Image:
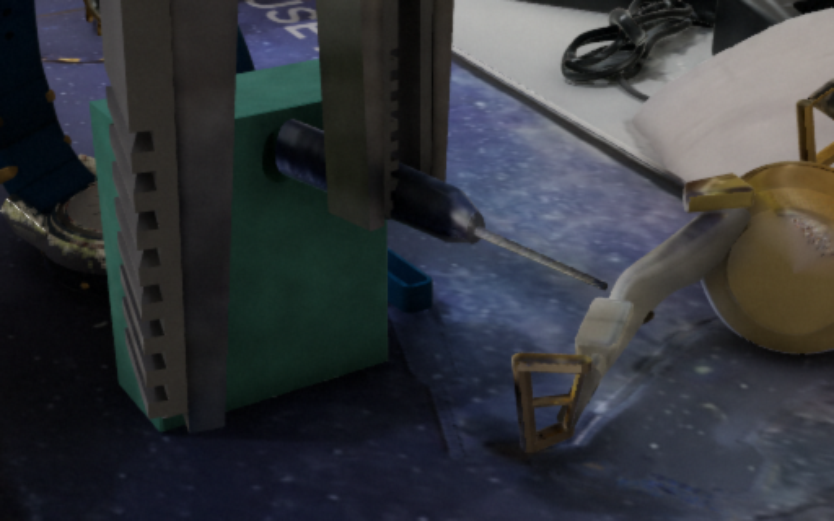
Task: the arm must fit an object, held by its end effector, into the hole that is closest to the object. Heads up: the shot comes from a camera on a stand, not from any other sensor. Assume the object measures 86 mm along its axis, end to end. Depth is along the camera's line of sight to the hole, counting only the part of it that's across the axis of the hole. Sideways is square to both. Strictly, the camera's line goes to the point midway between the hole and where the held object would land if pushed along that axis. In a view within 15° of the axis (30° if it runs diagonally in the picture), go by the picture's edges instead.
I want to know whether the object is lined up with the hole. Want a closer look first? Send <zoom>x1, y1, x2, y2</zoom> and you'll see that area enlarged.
<zoom>200, 20, 480, 300</zoom>
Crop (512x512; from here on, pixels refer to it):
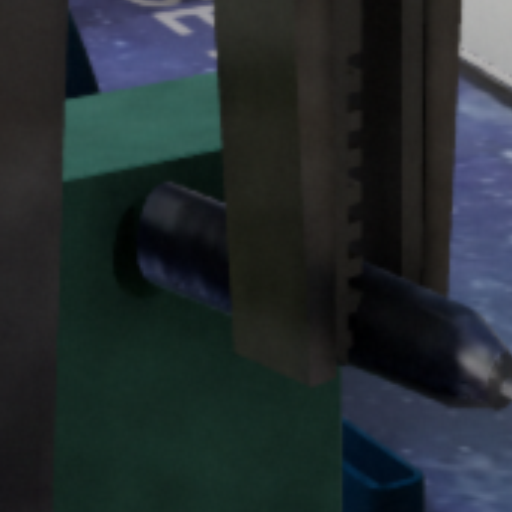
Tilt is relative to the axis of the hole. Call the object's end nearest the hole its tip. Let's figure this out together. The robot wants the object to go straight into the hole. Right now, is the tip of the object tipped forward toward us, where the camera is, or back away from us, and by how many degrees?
Forward toward us, 8.5 degrees.
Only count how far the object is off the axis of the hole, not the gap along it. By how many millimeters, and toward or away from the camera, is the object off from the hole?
5 mm toward the camera.
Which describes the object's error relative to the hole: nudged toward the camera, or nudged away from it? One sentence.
It's nudged toward the camera.
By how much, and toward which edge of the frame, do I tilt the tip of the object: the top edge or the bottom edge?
7.8° toward the top edge
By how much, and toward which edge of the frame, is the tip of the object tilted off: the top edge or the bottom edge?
7.8° toward the bottom edge
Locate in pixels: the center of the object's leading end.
(161, 232)
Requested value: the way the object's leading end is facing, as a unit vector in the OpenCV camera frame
[-0.70, -0.32, 0.64]
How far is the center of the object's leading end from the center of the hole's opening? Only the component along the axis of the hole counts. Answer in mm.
8 mm
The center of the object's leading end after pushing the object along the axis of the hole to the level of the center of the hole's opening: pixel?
(130, 211)
